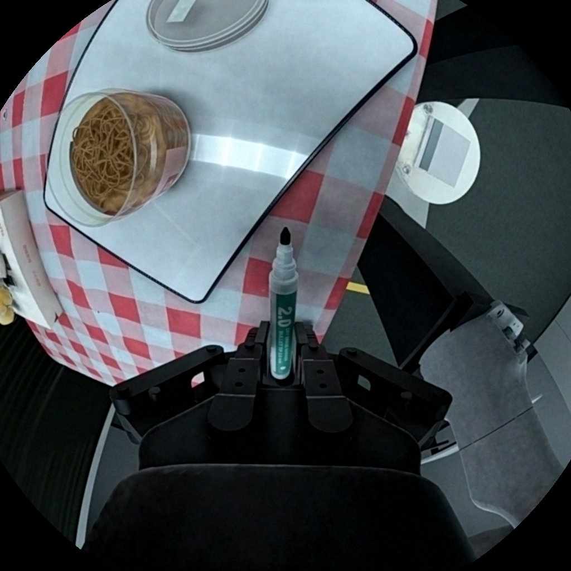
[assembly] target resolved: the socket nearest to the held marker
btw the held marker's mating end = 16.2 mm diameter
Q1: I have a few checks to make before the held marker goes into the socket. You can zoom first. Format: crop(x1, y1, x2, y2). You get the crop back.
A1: crop(240, 320, 340, 420)
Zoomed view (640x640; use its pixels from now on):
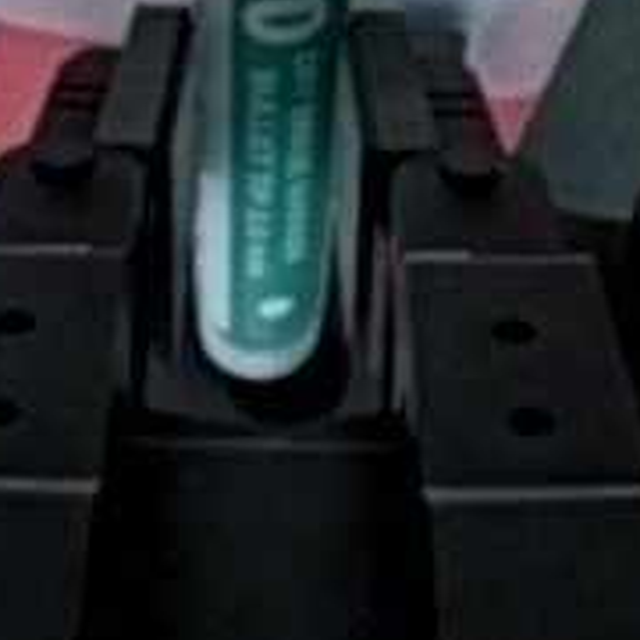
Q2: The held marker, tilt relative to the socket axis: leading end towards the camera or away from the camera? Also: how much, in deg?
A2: 0 degrees
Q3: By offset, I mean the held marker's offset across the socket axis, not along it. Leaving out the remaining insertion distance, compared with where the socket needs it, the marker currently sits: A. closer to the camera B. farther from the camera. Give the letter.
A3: B
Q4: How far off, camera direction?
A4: 3.7 mm too far from the camera.
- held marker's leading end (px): (259, 333)
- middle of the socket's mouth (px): (286, 367)
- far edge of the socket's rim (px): (289, 314)
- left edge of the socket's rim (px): (222, 364)
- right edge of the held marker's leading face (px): (316, 336)
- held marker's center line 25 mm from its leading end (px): (262, 225)
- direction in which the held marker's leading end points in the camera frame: [-0.03, 0.80, 0.60]
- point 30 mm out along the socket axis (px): (295, 240)
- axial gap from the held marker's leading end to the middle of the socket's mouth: 2.4 mm
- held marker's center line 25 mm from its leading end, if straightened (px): (263, 226)
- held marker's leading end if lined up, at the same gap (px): (287, 358)
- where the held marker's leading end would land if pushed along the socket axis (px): (258, 342)
